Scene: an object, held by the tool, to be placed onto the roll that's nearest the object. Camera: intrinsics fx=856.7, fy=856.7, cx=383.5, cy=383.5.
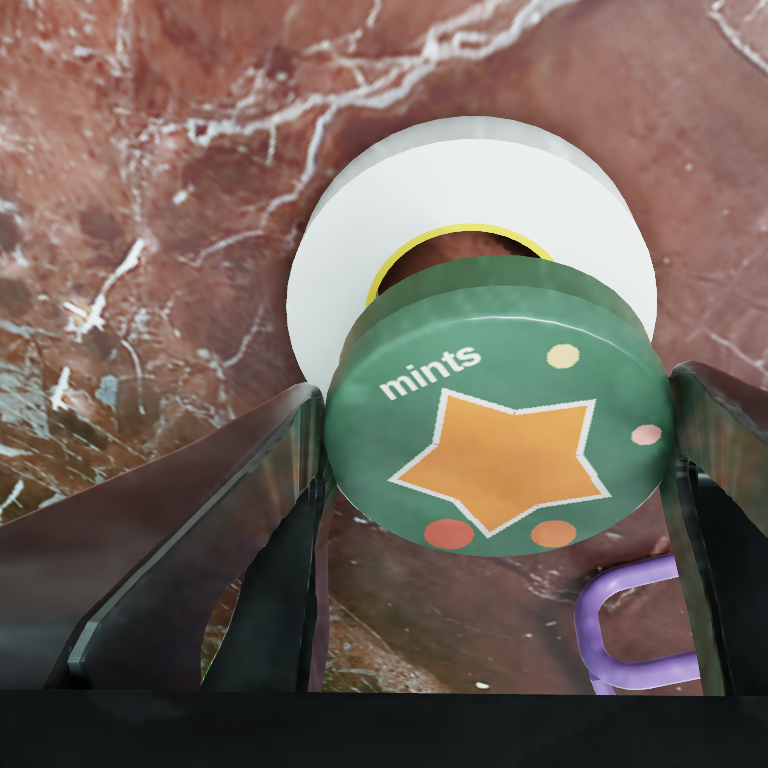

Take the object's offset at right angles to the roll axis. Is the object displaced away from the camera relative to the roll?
No
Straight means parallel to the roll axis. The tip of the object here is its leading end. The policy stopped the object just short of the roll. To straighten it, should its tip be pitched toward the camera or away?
Its tip should be pitched away from the camera.
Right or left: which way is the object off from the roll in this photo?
It's off to the right.
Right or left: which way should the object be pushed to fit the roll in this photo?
It should be pushed to the left.
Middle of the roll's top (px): [468, 321]
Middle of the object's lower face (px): [492, 380]
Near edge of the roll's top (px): [458, 138]
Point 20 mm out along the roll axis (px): [469, 375]
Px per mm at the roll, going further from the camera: 4.5
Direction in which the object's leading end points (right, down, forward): [0.06, -0.68, 0.73]
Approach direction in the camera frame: [0.07, -0.53, 0.84]
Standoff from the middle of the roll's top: 41 mm
